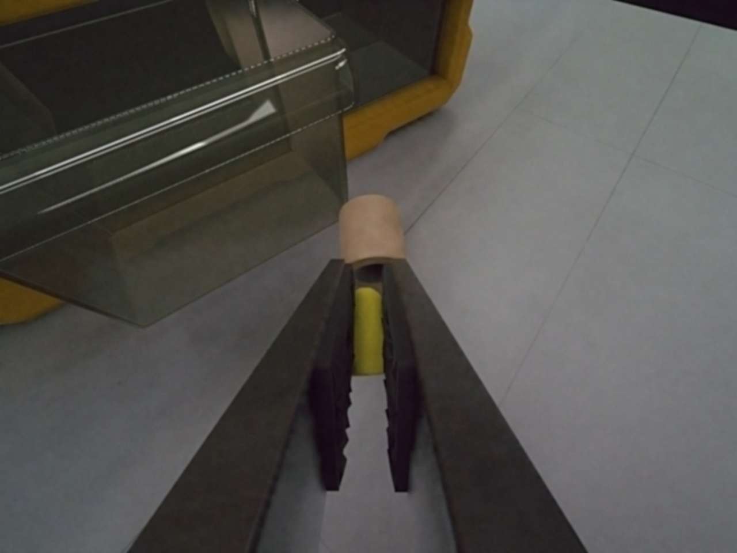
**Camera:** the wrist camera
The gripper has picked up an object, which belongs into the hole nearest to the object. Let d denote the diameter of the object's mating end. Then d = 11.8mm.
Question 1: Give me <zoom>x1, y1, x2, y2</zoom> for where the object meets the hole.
<zoom>260, 230, 470, 440</zoom>
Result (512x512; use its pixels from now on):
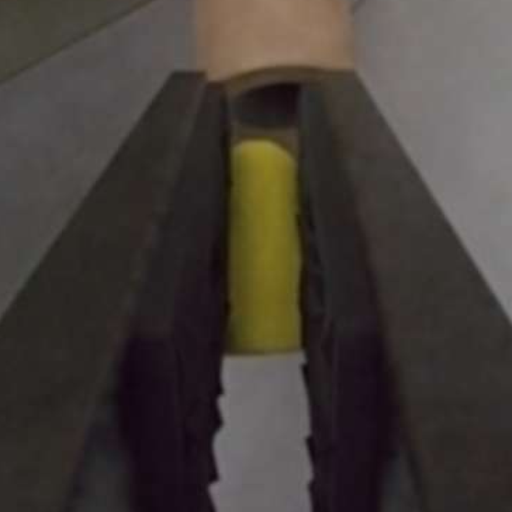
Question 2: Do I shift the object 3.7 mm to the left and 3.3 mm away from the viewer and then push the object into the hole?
No. That move goes the wrong way. Swing the object's tail end 7° toward the viewer, pivoting on its leading end. Shift the object 3.7 mm to the right and 3.3 mm away from the viewer. Then guide it straight in.
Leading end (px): (253, 143)
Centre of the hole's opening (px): (280, 107)
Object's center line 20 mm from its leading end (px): (266, 314)
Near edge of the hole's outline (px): (278, 82)
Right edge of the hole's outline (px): (329, 103)
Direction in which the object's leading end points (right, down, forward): [-0.08, -0.93, 0.35]
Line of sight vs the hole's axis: 62°
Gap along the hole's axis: 6.4 mm
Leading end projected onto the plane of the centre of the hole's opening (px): (250, 97)
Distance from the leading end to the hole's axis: 5.0 mm
